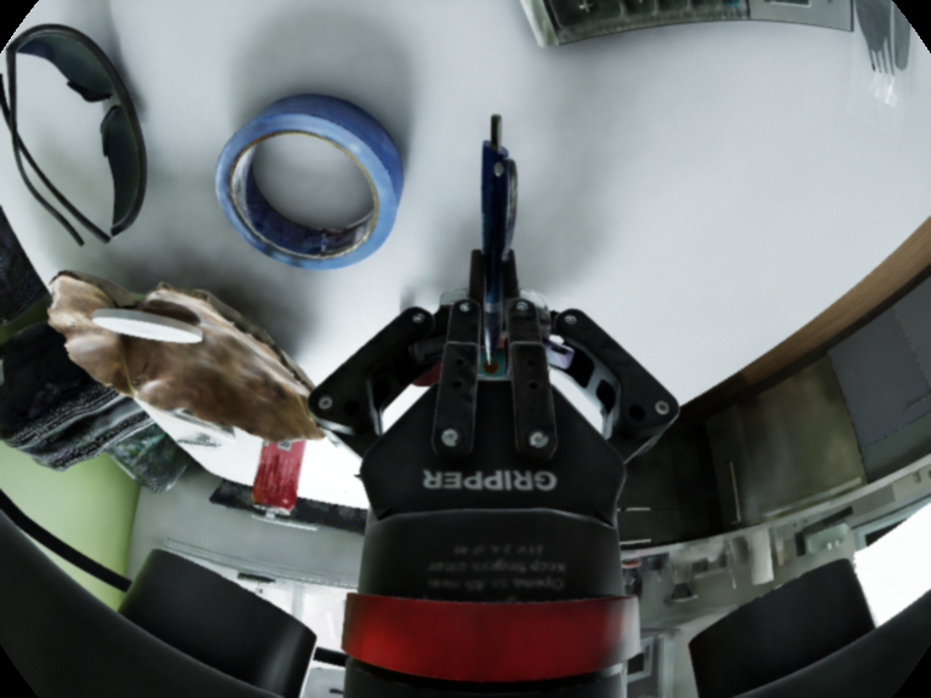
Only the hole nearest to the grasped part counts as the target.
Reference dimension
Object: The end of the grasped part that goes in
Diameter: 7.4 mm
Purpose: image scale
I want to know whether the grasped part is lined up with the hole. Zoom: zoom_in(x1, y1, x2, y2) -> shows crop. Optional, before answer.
zoom_in(430, 290, 560, 420)
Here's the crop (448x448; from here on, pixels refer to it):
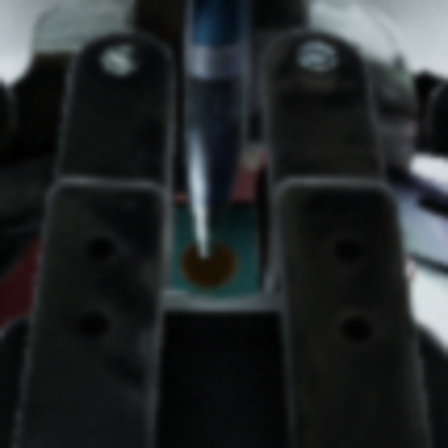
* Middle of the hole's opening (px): (208, 263)
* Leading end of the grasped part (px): (206, 250)
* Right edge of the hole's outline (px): (235, 265)
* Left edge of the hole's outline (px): (181, 261)
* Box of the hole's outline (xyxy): [181, 240, 235, 286]
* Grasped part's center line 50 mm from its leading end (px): (214, 29)
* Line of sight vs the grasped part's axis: 40 degrees
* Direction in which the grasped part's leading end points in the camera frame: [0.02, 0.67, 0.74]
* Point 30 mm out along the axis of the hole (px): (214, 167)
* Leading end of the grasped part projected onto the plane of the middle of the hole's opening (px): (205, 264)
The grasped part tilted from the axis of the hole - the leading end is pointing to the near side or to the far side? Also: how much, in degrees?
Near side, 9 degrees
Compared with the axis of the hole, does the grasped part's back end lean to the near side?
No
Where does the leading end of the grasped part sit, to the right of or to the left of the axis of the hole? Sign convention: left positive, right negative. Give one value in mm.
0.5
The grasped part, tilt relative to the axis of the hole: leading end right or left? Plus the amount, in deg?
Right, 1 degree
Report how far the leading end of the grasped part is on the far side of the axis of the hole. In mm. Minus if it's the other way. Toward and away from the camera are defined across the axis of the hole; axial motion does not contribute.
-0.2
